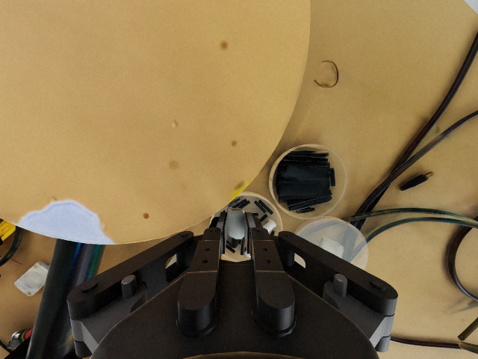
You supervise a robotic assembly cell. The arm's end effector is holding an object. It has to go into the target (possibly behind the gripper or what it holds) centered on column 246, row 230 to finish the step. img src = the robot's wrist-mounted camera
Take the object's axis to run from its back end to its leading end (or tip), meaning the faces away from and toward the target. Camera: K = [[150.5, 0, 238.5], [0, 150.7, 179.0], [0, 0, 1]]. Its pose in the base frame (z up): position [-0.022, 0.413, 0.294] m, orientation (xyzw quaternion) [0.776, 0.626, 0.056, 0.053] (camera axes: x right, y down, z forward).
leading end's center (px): (235, 221)
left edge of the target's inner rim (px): (210, 233)
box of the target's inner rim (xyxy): [210, 195, 281, 262]
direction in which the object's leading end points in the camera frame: [-0.02, -0.15, 0.99]
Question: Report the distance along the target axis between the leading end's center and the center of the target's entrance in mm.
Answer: Hard to tell at this size: about 12 to 33 mm. A closer look would settle it.
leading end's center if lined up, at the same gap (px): (247, 243)
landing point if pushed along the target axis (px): (235, 211)
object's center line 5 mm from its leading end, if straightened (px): (235, 223)
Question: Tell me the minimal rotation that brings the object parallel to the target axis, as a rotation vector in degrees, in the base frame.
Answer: [0, 0, 0]
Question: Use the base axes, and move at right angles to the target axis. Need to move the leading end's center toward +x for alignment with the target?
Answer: yes
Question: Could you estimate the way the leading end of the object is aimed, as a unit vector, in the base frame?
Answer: [0.01, 0.00, -1.00]
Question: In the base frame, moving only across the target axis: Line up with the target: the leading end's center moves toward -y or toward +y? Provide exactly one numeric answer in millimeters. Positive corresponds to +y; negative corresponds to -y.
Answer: 7.5
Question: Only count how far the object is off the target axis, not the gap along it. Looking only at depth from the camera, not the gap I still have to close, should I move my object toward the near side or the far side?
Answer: Toward the far side.
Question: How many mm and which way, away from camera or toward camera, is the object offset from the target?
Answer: 24.8 mm toward the camera.
